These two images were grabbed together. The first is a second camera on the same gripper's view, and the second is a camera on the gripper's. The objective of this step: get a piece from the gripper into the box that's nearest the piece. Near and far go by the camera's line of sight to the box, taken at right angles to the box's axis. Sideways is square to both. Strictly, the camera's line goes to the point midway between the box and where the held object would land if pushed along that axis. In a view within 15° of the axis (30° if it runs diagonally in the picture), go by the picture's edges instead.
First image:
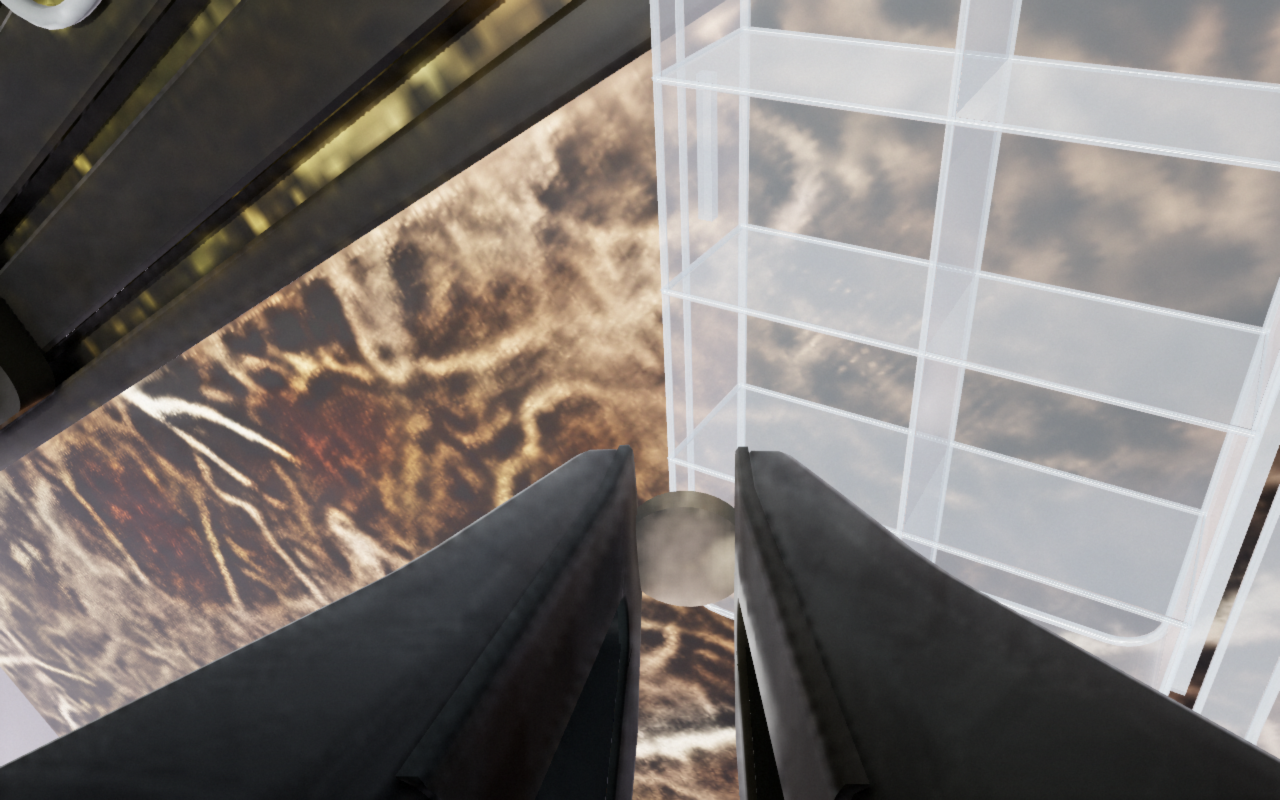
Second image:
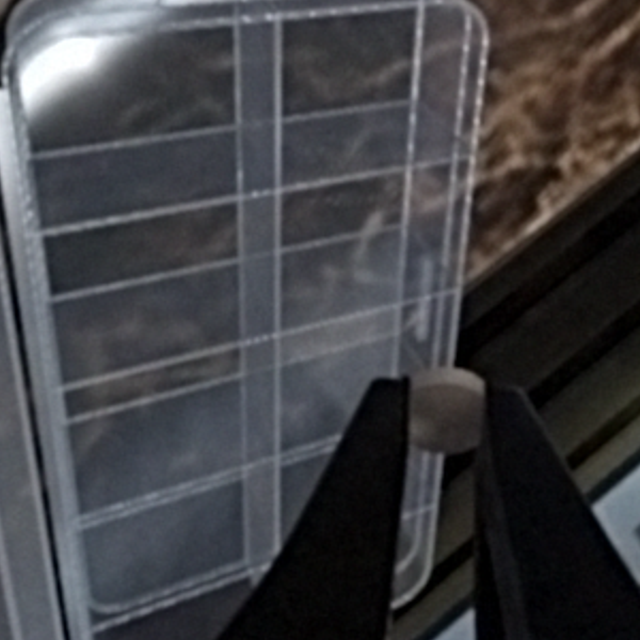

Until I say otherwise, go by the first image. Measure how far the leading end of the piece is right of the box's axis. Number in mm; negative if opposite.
13.9
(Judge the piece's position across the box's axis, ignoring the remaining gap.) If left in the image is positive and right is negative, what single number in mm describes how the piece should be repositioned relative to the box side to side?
+13.9 mm
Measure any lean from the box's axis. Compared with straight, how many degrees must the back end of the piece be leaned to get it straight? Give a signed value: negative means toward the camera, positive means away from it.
+18°
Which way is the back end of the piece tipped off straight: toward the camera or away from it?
The back end is tipped toward the camera.
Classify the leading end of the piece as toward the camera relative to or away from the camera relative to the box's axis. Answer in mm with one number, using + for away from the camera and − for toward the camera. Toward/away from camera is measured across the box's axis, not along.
15.7
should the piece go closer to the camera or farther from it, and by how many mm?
closer to the camera, 15.7 mm
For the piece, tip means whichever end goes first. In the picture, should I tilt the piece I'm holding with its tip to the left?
No
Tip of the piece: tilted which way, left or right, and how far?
20° to the left
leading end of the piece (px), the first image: (687, 533)
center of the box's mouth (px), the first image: (788, 217)
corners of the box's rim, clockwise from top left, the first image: (659, 83), (946, 124), (918, 350), (666, 289)
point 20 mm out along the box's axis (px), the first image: (697, 301)
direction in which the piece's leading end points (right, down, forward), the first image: [0.08, -0.53, 0.84]
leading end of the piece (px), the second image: (444, 396)
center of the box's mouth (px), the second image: (369, 371)
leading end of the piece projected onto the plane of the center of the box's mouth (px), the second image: (359, 269)
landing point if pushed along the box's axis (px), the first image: (803, 390)
